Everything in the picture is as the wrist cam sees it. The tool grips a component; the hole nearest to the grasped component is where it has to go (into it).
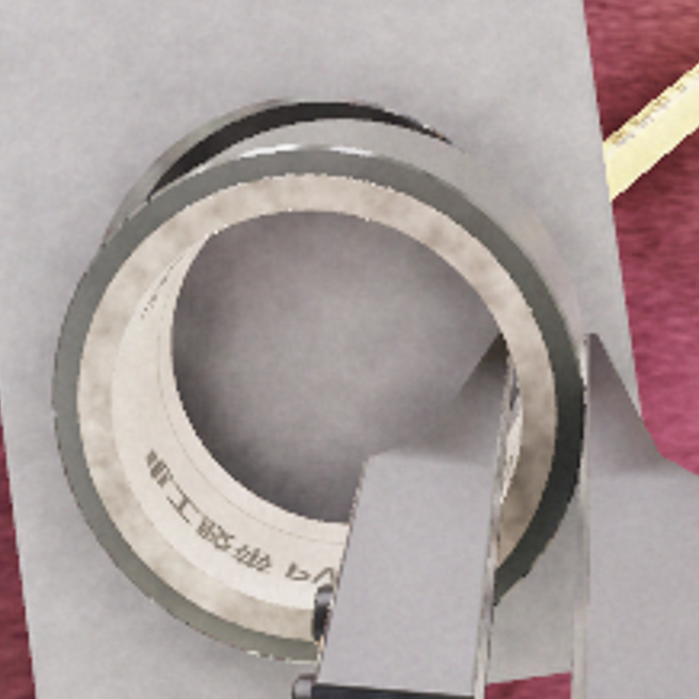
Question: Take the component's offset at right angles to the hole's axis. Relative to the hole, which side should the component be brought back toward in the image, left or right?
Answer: Left
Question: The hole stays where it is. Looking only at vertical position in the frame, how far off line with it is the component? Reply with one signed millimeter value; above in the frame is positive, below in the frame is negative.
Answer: -2.9 mm
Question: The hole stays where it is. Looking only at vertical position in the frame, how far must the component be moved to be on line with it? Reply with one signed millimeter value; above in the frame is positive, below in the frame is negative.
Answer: +2.9 mm
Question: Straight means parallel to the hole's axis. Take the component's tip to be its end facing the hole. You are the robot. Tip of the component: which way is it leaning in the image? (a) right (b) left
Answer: a
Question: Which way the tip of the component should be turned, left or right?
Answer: It should be turned to the left.
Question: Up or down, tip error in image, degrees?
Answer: Up 10°
